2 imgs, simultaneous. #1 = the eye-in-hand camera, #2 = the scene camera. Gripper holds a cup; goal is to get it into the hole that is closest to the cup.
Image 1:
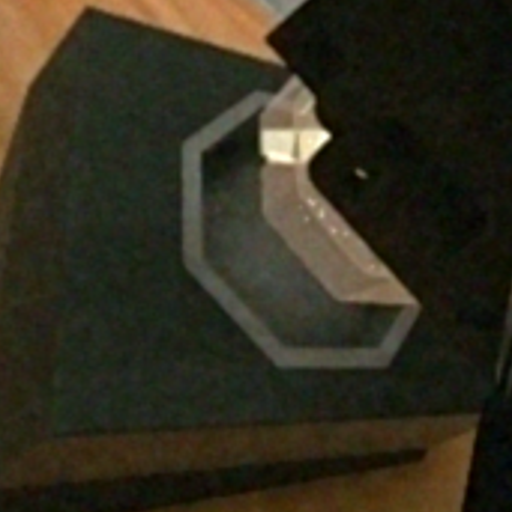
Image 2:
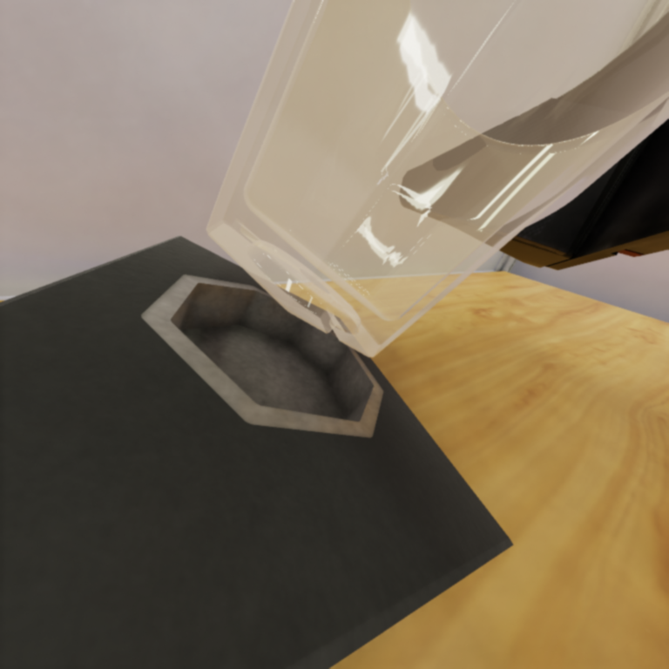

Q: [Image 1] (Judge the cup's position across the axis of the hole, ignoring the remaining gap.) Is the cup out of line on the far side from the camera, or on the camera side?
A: On the far side from the camera, 5 mm.

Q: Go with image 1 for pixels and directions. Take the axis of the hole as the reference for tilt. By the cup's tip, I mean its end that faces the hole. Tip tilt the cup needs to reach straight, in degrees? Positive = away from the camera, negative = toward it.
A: -5°

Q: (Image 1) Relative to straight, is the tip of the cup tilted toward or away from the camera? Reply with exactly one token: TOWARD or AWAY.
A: AWAY

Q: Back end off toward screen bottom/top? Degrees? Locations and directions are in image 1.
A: Toward screen bottom, 3°

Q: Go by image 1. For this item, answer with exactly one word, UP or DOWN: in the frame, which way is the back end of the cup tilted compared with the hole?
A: DOWN

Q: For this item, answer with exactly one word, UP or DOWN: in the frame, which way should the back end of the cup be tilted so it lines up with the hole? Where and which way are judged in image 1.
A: UP
